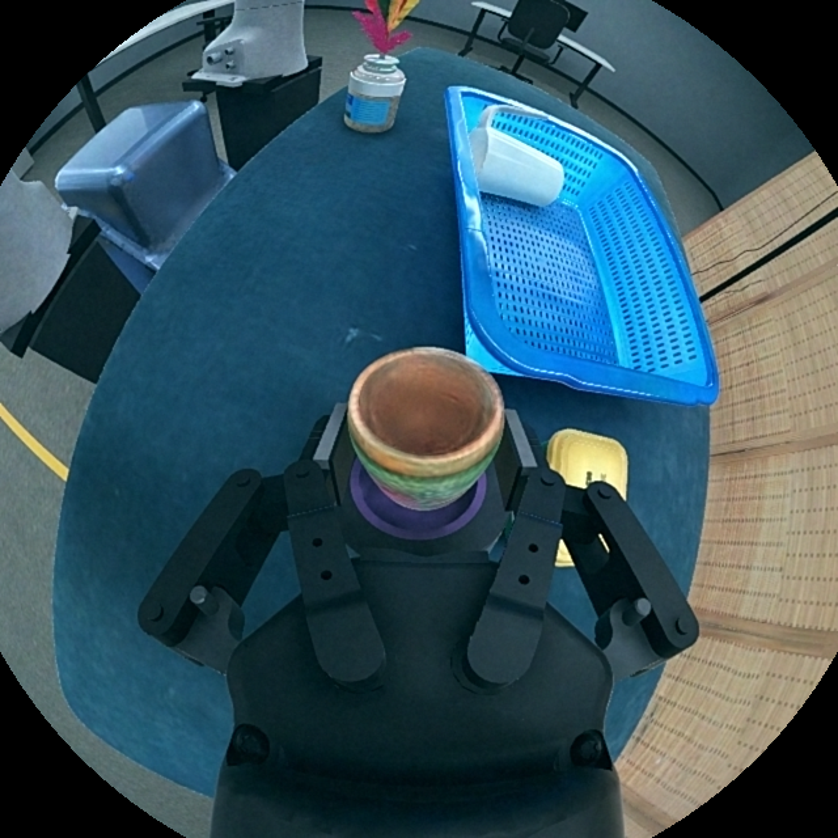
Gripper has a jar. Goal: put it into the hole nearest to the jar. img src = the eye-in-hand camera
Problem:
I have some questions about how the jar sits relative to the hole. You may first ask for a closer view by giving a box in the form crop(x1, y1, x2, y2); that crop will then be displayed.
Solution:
crop(250, 340, 530, 620)
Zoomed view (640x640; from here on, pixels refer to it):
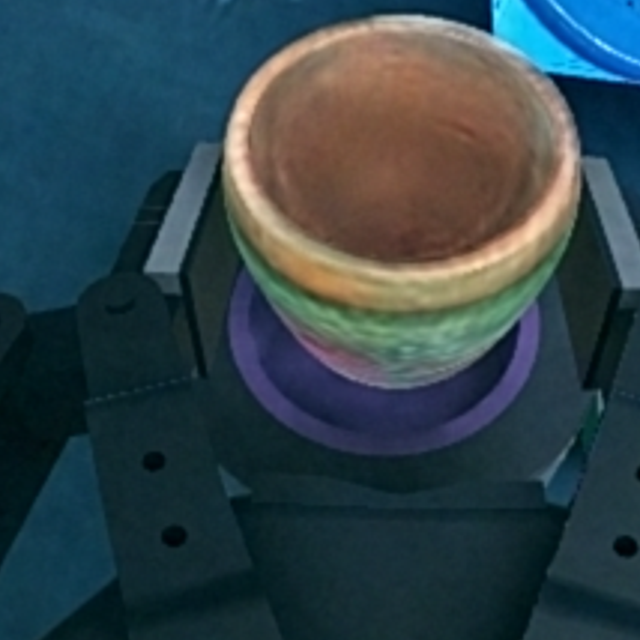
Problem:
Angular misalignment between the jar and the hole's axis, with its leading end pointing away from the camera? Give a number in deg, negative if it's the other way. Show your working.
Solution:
If it were straight, the jar would be seen about 34° from end-on
It's seen about 30° from end-on
Its tail end leans 34 - 30 = 4° closer to the camera, so its leading end points farther from the camera
Final answer: 4
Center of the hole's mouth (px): (384, 310)
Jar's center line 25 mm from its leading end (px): (399, 226)
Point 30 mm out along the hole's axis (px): (388, 223)
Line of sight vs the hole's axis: 33°
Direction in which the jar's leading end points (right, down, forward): [-0.01, 0.62, 0.78]
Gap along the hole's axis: 7.2 mm
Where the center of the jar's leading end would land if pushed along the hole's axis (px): (395, 311)
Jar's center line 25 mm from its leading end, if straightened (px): (401, 218)
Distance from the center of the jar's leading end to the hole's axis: 2.4 mm
